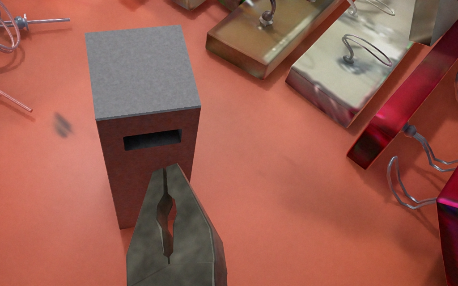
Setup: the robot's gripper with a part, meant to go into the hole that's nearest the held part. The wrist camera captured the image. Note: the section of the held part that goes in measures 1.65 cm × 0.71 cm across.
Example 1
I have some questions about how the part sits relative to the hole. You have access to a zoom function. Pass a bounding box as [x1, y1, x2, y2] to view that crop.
[10, 6, 290, 286]
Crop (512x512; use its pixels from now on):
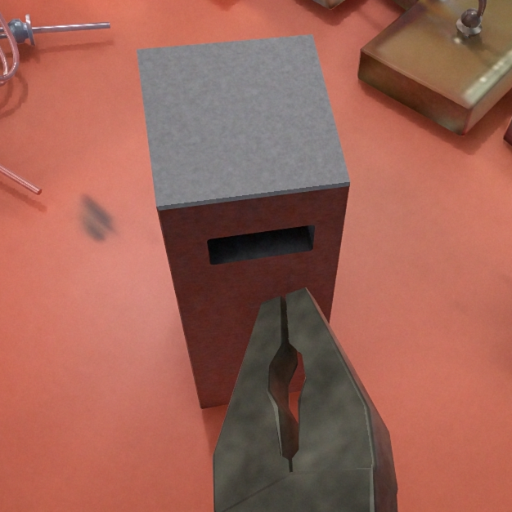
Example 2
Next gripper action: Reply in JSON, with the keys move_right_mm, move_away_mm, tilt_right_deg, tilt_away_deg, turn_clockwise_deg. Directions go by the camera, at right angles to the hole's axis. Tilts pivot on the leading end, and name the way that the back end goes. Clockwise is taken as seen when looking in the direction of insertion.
{"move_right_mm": -2.7, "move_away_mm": 1.6, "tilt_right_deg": 5, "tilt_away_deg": 11, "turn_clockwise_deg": 24}
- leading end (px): (288, 300)
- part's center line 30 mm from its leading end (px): (303, 464)
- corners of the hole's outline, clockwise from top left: (206, 239), (315, 224), (312, 250), (210, 265)
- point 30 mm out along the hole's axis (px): (292, 404)
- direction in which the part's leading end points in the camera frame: [-0.16, -0.76, 0.63]
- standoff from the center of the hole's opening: 12 mm
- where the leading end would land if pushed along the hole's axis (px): (276, 237)
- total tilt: 12°
